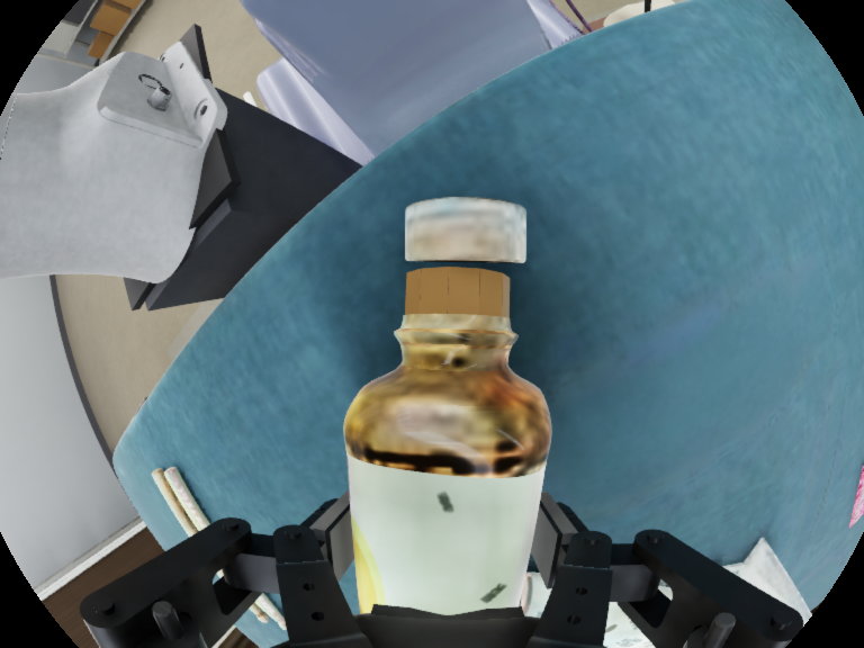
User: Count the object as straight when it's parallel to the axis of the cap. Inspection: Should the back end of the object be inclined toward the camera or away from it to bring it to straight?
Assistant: The back end should be inclined 12° away from the camera.
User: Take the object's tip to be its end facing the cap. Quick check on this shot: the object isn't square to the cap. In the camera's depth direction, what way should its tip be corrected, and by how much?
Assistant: Toward the camera, 12°
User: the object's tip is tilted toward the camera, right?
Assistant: no
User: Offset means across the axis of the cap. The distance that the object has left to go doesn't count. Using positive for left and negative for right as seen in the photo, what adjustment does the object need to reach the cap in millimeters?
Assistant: -3 mm
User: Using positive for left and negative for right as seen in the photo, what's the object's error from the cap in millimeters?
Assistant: +3 mm
